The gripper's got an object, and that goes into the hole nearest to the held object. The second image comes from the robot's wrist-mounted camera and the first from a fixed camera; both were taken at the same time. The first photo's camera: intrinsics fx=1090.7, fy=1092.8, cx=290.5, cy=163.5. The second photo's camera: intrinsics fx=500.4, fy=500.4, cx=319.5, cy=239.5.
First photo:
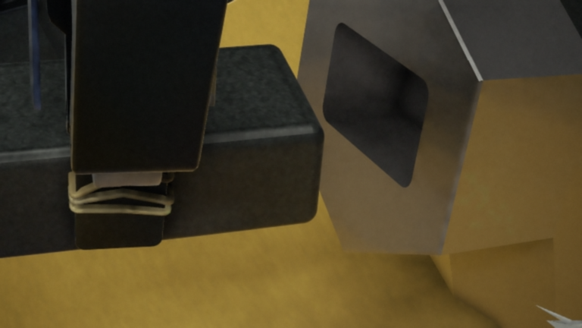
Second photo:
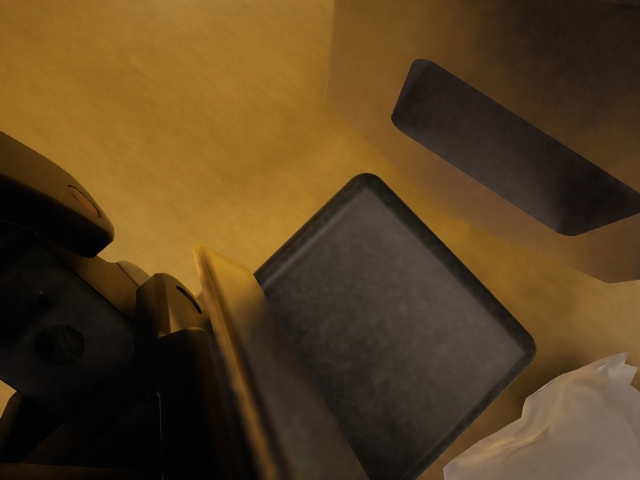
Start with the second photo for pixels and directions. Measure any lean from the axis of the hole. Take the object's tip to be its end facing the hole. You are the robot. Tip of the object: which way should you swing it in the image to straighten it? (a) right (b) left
b

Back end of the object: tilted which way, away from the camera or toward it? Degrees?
Away from the camera, 5°

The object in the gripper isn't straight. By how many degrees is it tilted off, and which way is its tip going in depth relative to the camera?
5°, tip toward the camera

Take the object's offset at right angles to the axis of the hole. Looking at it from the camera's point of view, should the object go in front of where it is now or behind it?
front
